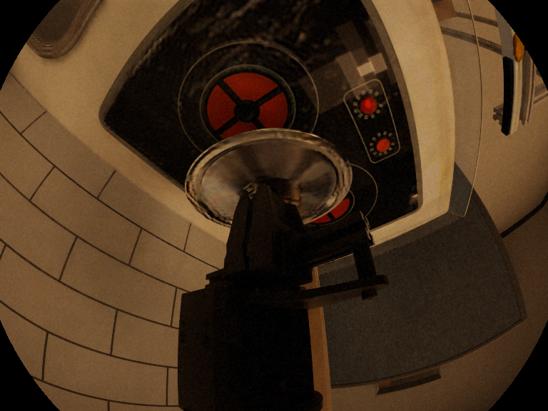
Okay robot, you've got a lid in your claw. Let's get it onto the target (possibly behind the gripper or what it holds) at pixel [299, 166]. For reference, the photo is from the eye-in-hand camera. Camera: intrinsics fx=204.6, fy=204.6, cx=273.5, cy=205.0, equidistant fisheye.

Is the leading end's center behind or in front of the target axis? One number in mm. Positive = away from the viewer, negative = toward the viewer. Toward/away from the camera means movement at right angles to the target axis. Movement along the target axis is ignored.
-11

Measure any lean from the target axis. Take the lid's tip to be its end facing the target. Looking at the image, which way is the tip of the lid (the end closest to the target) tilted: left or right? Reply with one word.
left

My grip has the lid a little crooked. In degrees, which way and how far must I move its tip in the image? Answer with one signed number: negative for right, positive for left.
-2°

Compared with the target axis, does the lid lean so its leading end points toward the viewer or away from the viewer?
toward

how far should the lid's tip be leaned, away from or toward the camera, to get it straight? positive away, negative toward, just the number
+10°

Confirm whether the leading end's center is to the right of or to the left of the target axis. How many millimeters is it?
left, 22 mm

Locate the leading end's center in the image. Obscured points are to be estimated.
(270, 192)

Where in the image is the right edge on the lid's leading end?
(339, 183)

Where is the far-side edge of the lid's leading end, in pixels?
(277, 223)

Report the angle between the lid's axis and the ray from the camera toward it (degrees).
55 degrees

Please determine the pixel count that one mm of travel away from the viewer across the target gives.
1.0

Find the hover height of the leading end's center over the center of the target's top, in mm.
35 mm

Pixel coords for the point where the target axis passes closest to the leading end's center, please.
(305, 200)

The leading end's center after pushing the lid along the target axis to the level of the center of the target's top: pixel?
(269, 158)
